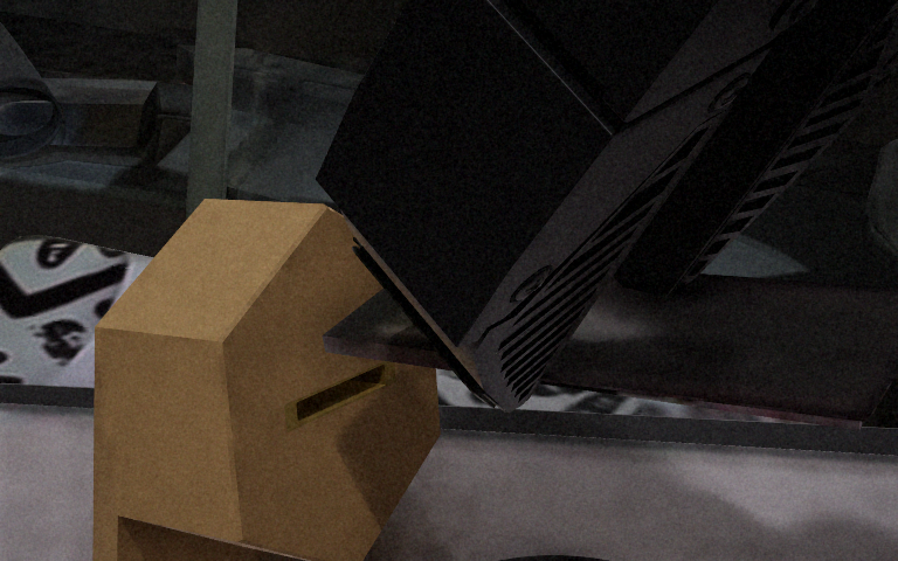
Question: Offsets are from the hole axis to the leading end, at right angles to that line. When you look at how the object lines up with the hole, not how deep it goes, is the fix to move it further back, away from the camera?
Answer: Yes

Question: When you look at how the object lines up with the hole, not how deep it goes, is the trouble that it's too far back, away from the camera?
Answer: No

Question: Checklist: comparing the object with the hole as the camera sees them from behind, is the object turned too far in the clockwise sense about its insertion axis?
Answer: No

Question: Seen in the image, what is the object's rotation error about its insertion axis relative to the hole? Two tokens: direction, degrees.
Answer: anticlockwise 11

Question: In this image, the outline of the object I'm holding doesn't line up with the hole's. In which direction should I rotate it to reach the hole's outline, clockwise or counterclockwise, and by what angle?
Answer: Clockwise, 11°.

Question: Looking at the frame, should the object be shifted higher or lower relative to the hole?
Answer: Lower

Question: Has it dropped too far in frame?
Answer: No
